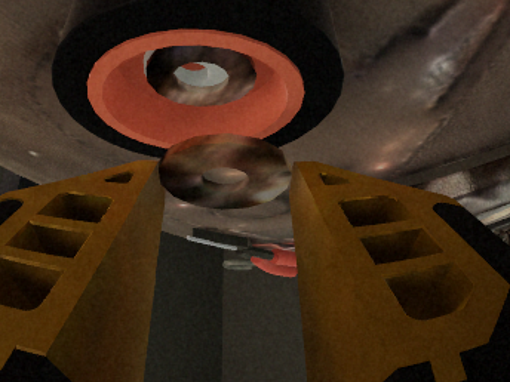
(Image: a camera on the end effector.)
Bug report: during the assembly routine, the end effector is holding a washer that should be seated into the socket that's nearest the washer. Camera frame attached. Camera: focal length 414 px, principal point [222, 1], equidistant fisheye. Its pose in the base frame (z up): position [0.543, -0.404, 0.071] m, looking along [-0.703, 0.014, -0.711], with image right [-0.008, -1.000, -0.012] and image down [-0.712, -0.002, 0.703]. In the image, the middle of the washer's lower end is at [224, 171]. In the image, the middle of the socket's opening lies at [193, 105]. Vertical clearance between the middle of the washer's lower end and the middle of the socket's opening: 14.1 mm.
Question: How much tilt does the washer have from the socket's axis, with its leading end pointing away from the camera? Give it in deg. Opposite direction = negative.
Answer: 11

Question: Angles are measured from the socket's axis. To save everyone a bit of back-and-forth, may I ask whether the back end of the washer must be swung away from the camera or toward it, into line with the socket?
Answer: Away

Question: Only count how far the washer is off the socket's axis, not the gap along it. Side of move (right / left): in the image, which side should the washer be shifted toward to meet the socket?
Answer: Left

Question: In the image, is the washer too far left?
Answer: No

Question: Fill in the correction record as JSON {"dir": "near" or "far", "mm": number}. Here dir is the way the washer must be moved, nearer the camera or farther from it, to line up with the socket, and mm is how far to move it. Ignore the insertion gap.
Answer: {"dir": "near", "mm": 6.3}

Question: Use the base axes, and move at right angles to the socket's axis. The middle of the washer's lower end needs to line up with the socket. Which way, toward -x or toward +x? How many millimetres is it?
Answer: +x, 6.7 mm

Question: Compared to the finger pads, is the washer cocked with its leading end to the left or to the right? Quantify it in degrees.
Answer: Can't tell exactly from this view: probably between 4° left and 30° right. A closer look or another angle would help.

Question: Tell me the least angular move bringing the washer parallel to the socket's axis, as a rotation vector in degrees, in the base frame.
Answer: [0, -11, 0]

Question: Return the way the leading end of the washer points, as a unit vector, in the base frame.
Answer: [-0.19, 0.00, -0.98]

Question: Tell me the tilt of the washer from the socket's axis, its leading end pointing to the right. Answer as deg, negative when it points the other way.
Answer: 1
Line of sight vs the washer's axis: 58°
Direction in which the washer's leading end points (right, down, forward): [0.01, -0.56, 0.83]
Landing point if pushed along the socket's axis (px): [225, 119]
